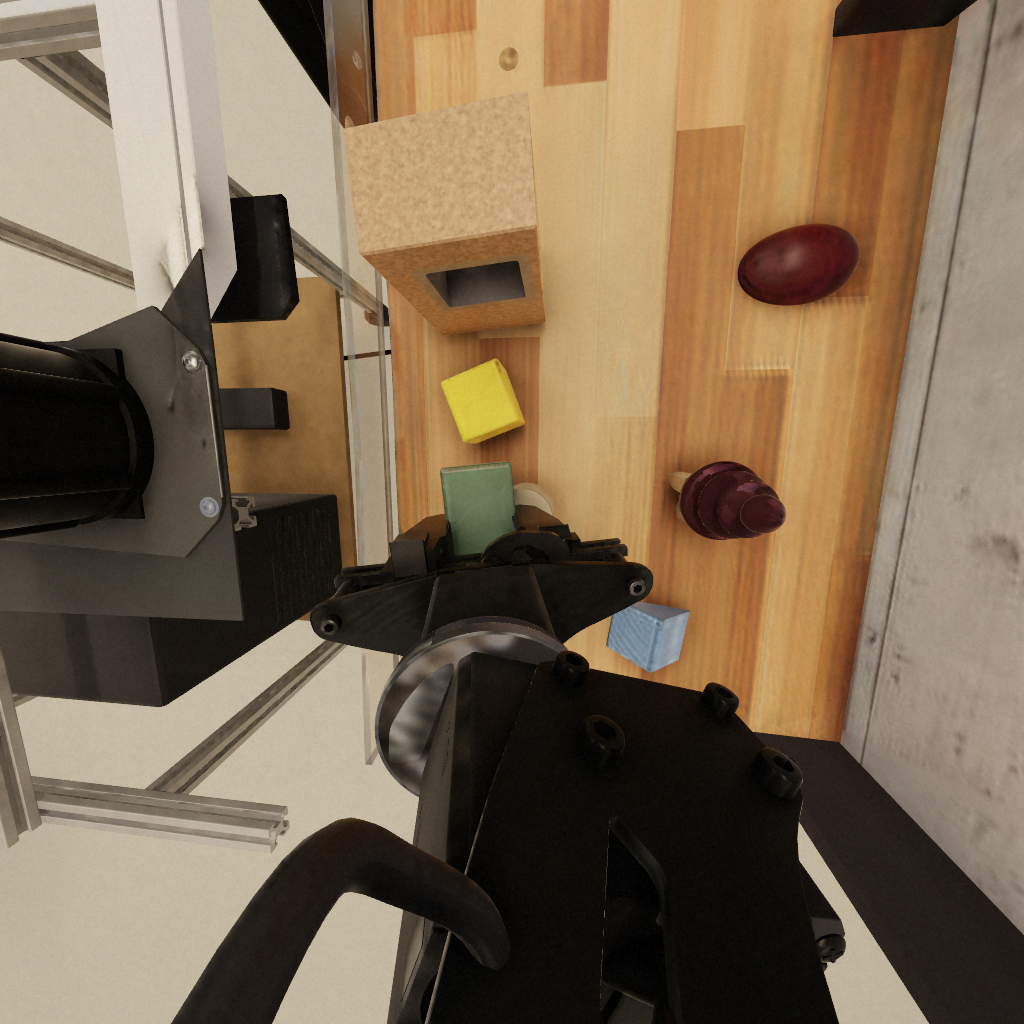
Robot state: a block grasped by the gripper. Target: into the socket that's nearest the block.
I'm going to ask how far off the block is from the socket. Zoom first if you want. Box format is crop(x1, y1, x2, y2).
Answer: crop(220, 110, 710, 600)
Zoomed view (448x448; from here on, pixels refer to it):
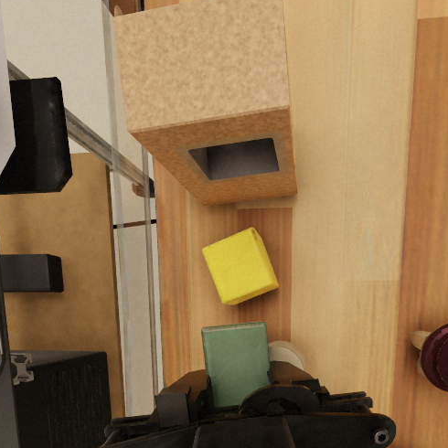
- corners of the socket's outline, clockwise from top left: (186, 150), (272, 137), (279, 171), (210, 180)
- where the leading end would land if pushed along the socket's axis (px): (220, 178)
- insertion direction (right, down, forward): [-0.08, -0.98, -0.15]
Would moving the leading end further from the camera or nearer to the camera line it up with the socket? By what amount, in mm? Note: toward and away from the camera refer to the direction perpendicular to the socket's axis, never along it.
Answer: 17.0 mm nearer
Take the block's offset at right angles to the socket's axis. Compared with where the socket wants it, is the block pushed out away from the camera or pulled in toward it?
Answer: Pushed out
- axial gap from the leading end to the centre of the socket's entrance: 66.5 mm
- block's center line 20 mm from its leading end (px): (239, 364)
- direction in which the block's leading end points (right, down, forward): [-0.09, -0.99, -0.14]
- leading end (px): (234, 323)
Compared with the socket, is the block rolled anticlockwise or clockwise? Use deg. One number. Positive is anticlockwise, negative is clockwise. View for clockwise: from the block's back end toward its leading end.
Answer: -9
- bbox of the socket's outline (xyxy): [186, 137, 279, 180]
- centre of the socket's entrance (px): (237, 161)
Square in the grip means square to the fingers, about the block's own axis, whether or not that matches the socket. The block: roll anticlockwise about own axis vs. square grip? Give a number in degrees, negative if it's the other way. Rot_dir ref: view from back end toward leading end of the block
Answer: 2
